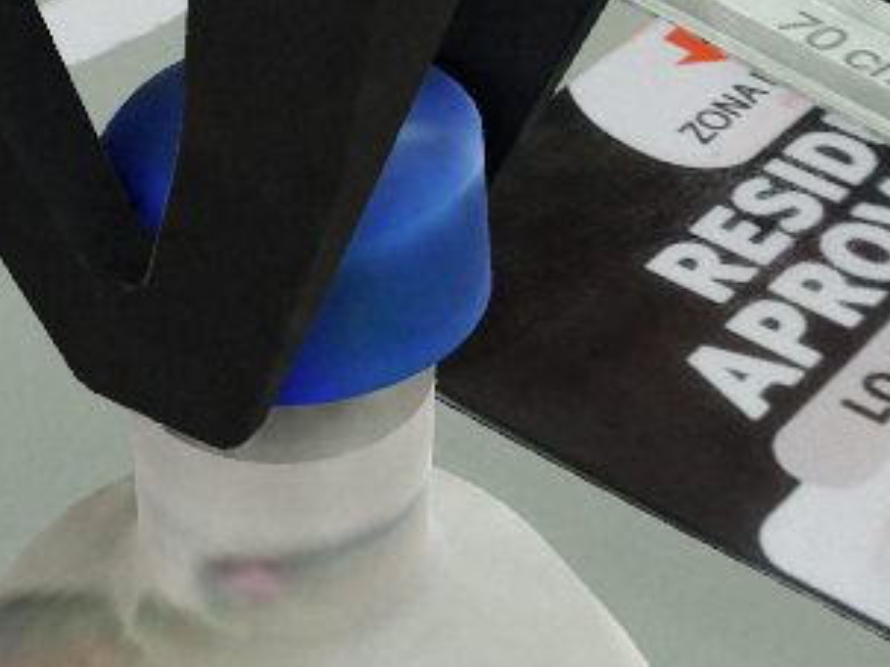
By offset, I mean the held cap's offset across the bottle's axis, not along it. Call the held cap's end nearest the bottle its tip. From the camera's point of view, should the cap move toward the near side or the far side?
Toward the far side.
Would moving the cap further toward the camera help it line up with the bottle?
No
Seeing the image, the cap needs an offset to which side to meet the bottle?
The left
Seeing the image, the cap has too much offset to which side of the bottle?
The right
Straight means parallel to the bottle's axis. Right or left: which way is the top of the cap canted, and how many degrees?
Left, 5 degrees
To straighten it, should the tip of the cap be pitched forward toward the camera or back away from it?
The tip should be pitched back away from the camera.
